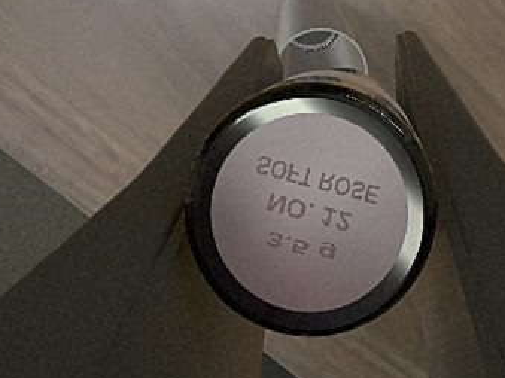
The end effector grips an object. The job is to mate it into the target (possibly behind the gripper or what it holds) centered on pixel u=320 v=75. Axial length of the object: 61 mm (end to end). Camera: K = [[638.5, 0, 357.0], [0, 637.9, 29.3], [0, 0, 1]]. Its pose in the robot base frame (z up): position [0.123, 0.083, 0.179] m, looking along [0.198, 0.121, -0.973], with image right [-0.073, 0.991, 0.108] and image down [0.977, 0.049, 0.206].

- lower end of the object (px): (342, 115)
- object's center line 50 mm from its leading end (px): (320, 180)
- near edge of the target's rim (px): (310, 31)
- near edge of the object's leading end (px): (333, 68)
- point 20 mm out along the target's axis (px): (326, 108)
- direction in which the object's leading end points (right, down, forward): [0.02, 0.02, 1.00]
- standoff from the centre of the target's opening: 20.7 mm
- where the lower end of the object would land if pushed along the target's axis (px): (333, 80)
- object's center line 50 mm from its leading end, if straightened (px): (389, 301)
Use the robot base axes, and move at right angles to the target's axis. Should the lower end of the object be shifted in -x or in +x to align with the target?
-x
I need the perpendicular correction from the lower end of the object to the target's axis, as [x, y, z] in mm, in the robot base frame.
[-1.0, -2.7, 0.0]
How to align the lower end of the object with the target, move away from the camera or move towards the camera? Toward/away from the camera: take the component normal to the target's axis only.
towards
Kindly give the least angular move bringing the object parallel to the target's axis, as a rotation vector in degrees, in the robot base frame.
[-8, 13, 0]
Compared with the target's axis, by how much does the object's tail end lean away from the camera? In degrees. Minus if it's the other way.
-14
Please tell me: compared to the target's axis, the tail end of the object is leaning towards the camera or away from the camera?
towards
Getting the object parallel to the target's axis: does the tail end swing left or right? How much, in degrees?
right, 4°
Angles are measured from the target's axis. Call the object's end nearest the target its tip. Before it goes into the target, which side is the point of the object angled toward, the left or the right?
It's angled toward the right.
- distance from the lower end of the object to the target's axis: 2.9 mm
